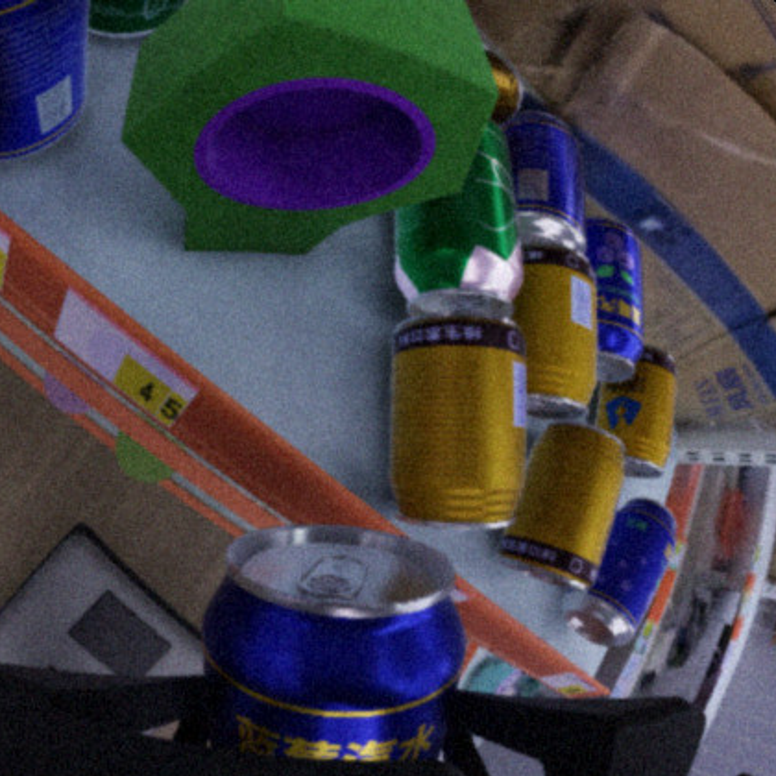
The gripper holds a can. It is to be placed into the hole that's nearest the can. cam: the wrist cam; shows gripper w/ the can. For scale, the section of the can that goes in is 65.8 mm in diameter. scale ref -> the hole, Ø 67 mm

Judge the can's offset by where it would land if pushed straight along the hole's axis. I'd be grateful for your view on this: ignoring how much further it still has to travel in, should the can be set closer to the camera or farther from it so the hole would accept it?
farther
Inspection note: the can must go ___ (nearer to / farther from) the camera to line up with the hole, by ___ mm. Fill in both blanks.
Farther from, 22.4 mm
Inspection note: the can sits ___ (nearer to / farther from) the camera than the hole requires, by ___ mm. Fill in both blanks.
Nearer to, 22.4 mm
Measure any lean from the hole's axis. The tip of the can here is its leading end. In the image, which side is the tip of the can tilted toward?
Right
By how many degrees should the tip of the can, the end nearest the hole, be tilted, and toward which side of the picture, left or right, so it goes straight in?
10° to the left
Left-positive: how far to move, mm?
-1.4 mm
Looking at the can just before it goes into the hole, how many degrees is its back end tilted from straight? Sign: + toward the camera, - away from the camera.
-2°
